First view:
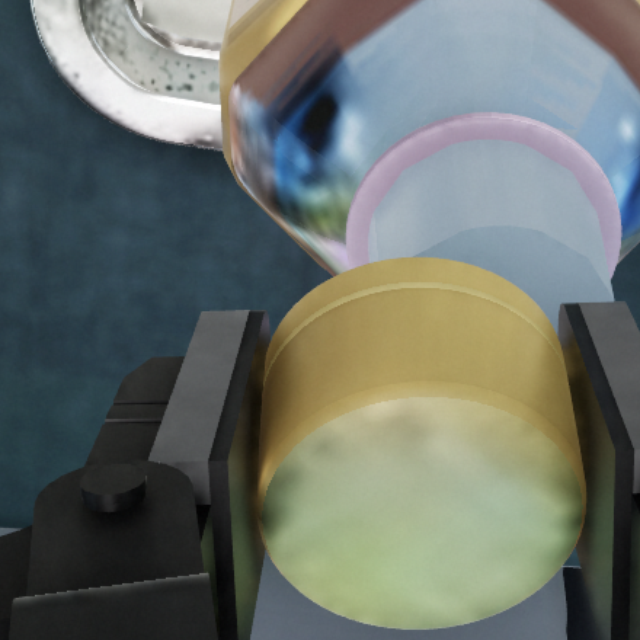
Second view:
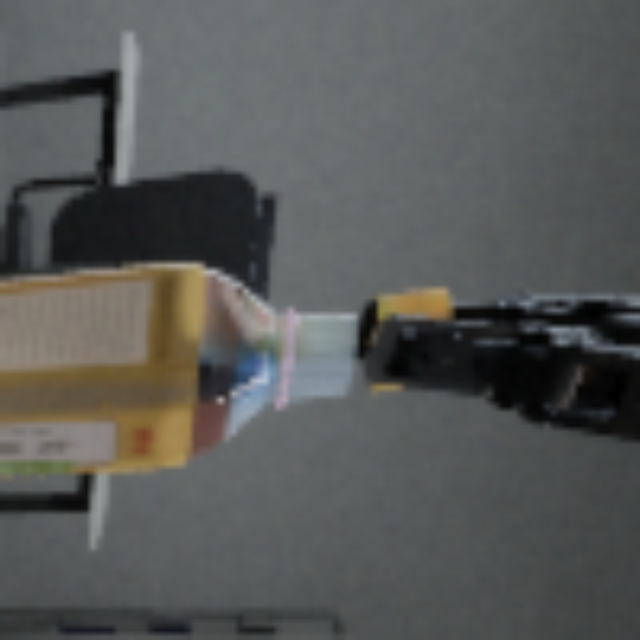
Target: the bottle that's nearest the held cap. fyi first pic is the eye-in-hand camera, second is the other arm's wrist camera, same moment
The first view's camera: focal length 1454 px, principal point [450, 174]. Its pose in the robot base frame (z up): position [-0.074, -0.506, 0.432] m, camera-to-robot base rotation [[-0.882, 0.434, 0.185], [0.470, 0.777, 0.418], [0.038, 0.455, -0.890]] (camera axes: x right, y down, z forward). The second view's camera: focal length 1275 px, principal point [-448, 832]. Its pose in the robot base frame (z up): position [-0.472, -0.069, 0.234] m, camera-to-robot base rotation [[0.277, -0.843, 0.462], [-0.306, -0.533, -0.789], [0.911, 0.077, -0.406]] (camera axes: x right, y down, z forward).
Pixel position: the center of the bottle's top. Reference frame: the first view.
[496, 331]
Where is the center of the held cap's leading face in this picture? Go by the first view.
[414, 378]
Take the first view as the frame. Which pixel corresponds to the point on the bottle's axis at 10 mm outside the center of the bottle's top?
[502, 384]
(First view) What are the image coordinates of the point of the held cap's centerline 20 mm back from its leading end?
[420, 514]
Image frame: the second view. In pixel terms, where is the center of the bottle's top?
[350, 354]
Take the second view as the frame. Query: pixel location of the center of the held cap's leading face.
[372, 345]
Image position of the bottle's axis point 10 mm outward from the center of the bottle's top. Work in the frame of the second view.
[383, 352]
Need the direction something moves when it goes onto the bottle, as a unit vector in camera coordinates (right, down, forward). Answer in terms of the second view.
[-0.91, -0.08, 0.41]
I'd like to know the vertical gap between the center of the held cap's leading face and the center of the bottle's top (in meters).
0.0077 m
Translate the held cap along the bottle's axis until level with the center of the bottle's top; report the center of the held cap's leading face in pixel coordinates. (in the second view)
[347, 347]
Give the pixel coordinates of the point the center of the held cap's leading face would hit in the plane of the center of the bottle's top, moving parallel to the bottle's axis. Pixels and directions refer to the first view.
[413, 338]
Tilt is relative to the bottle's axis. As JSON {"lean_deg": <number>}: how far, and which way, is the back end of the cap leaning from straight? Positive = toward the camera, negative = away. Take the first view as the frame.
{"lean_deg": -5}
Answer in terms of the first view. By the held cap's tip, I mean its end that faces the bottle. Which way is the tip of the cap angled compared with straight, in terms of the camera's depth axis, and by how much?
Toward the camera, 5°
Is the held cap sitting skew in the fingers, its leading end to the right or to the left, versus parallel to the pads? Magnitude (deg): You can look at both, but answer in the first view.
Left, 1°
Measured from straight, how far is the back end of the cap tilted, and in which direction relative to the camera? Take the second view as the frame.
2°, toward the camera
